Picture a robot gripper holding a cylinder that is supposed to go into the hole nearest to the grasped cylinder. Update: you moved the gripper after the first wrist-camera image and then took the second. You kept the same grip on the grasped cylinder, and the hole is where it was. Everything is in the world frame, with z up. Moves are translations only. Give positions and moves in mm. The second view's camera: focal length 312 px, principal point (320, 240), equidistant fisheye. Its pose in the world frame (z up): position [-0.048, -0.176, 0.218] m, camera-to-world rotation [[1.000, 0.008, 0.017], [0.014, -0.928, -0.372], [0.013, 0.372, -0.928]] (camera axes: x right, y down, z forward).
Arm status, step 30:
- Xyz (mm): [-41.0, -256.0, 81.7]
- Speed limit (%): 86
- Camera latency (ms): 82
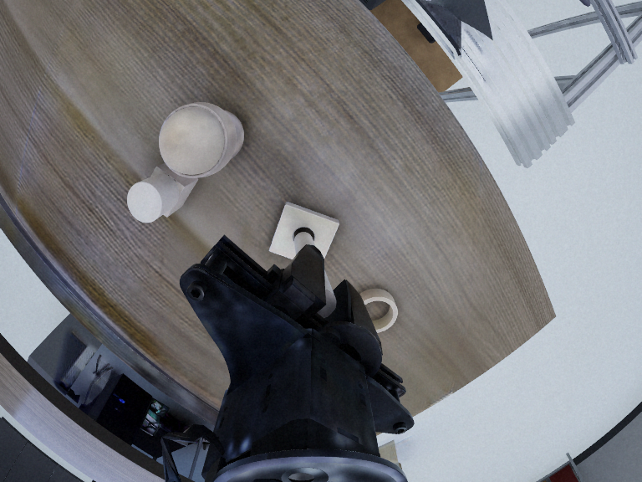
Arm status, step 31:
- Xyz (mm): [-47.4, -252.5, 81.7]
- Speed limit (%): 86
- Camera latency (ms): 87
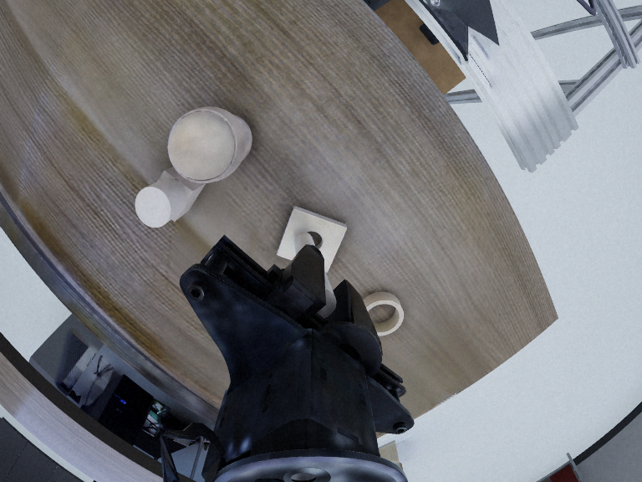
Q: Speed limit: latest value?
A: 86%
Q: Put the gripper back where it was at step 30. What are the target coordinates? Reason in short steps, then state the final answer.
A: Now at [-47.4, -252.5, 81.7]
Move by [6.4, -3.5, 0.0]
x: -47.4 + 6.4 = -41.0
y: -252.5 - 3.5 = -256.0
z: 81.7 + 0.0 = 81.7
So: [-41.0, -256.0, 81.7]
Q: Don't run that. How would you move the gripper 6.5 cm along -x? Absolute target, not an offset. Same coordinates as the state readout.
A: [-112.4, -252.5, 81.7]
